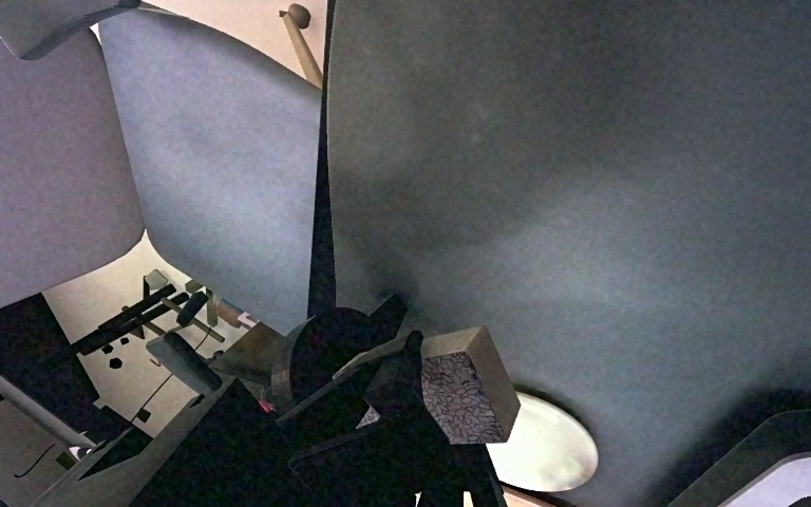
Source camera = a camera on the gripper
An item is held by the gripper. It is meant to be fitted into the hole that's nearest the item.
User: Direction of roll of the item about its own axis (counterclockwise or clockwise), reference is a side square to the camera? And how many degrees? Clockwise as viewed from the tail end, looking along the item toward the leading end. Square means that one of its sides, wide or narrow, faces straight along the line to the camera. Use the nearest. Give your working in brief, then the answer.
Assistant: Across its leading end, its midline runs from (345, 364) to (376, 431)
Square to the camera, that would run from (358, 358) to (363, 439)
So it's rolled about 29° counterclockwise
Final answer: Counterclockwise, 29°
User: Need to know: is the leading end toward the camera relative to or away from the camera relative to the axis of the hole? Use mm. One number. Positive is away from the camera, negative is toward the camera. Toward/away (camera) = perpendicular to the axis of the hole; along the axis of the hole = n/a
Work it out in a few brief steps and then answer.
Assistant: Leading end at (360, 397), hole at (352, 372)
Gap along the axis ≈ 8.5 mm
Pushed straight in, it lands at (350, 400)
Its miss has a component of 7.6 px toward the camera
Scale that way ≈ 1.59 px/mm
Offset = 7.6 / 1.59 = 4.8 mm
Final answer: -4.8
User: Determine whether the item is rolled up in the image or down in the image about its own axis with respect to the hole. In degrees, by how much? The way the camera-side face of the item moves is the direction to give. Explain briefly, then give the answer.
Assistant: Across its leading end, its midline runs from (345, 364) to (376, 431)
Matched to the hole, that would run from (339, 370) to (381, 424)
So it's rolled about 14° up in the image
Final answer: Up, 14°
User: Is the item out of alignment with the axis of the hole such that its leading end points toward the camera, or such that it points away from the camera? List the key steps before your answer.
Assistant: If it were straight, the item would be seen about 38° from end-on
It's seen about 44° from end-on
Its tail end leans 44 - 38 = 6° away from the camera, so its leading end points toward the camera
Final answer: Toward
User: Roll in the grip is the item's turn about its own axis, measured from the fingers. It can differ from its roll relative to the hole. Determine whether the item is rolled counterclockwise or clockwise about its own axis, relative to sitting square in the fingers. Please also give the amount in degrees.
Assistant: Clockwise, 14°
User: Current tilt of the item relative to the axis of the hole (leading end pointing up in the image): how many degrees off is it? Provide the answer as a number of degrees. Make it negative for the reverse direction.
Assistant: 4
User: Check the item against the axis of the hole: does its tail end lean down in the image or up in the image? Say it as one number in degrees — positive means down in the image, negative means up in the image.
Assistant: 4
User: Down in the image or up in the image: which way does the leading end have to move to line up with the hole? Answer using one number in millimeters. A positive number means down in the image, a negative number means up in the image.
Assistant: -13.1
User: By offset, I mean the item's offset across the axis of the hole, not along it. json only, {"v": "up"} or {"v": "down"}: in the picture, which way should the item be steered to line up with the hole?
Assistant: {"v": "up"}
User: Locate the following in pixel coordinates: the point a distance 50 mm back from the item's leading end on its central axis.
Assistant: (445, 387)
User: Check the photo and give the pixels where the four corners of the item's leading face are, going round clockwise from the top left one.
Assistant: (330, 376), (358, 353), (388, 417), (363, 446)
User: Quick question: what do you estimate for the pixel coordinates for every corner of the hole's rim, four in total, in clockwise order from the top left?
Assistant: (341, 331), (384, 381), (364, 415), (316, 361)
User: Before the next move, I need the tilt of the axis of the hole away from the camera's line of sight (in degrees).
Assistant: 38°
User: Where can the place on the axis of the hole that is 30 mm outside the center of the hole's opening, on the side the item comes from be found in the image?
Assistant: (390, 360)
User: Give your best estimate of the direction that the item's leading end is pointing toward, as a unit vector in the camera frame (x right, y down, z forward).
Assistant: [-0.77, 0.31, 0.56]
